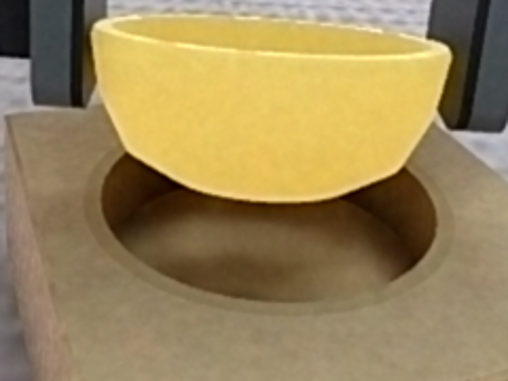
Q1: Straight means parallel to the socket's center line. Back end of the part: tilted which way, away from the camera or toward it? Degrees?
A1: Away from the camera, 15°
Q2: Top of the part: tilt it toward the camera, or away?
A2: Toward
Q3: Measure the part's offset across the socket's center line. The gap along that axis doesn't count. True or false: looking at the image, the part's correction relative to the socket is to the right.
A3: True
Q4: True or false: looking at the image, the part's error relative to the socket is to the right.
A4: False
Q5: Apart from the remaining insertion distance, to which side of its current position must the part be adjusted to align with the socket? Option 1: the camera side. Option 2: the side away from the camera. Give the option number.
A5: 2
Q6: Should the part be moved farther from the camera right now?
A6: Yes
